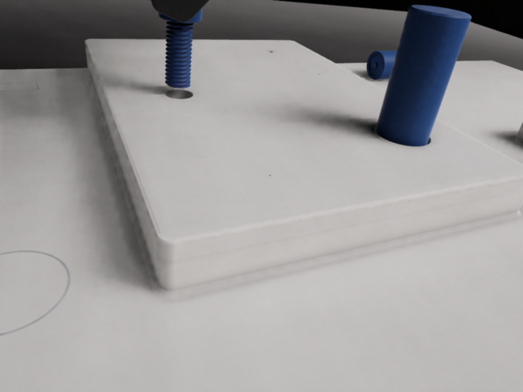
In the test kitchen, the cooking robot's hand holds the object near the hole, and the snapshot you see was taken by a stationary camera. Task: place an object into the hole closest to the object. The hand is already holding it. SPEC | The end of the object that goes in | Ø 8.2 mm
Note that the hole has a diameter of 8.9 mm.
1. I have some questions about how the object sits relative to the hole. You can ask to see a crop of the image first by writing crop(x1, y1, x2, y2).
crop(130, 0, 240, 110)
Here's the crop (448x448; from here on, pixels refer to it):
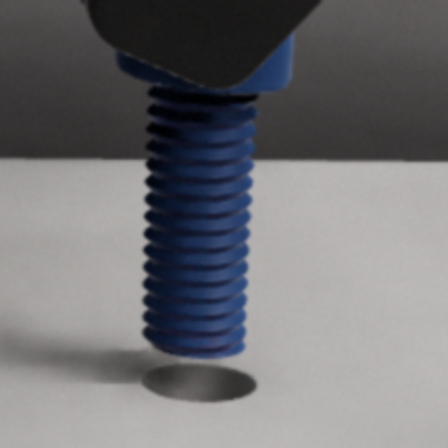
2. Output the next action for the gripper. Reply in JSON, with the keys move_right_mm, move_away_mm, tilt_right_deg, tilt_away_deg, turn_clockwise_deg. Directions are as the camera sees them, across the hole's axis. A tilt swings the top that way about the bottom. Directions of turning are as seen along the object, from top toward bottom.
{"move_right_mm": 0.4, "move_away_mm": -0.3, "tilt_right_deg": -2, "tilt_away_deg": 0, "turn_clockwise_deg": 0}
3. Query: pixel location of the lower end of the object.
(194, 343)
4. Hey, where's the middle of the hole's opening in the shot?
(199, 381)
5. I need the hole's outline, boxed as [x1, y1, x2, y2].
[142, 362, 255, 400]
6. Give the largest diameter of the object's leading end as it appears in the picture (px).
104 px
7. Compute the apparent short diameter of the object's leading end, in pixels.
32 px
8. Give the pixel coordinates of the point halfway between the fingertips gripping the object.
(158, 52)
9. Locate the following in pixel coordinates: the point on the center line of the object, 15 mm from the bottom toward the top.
(199, 150)
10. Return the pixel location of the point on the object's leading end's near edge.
(194, 360)
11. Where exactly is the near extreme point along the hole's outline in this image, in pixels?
(199, 400)
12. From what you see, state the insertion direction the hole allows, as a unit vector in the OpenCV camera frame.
[-0.10, 0.84, 0.53]
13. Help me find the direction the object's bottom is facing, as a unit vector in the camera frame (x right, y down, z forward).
[-0.13, 0.84, 0.52]
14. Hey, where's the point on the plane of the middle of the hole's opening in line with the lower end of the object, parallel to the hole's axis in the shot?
(194, 379)
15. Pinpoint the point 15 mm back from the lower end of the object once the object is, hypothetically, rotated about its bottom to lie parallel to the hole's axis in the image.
(193, 150)
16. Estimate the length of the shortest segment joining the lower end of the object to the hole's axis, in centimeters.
0.05 cm
